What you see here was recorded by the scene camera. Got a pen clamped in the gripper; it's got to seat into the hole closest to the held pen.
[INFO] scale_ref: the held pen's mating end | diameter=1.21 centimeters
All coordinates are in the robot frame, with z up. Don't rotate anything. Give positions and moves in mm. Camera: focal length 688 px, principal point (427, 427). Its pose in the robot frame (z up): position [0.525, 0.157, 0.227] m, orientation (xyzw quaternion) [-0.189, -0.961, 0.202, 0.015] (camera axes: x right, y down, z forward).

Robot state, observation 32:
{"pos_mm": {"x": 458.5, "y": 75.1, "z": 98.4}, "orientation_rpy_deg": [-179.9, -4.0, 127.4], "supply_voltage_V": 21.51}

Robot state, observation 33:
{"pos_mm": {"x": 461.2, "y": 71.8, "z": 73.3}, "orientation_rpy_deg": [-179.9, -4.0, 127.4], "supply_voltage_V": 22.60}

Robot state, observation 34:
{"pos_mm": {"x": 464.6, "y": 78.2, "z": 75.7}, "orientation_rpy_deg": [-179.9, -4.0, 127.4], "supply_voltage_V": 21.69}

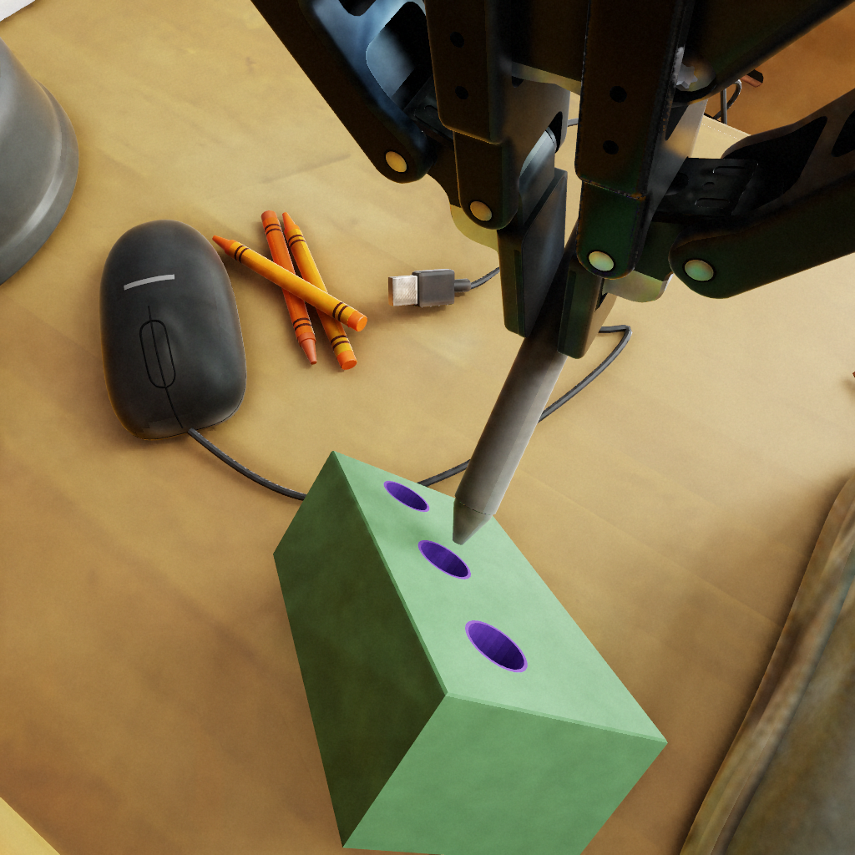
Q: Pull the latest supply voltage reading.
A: 21.69 V
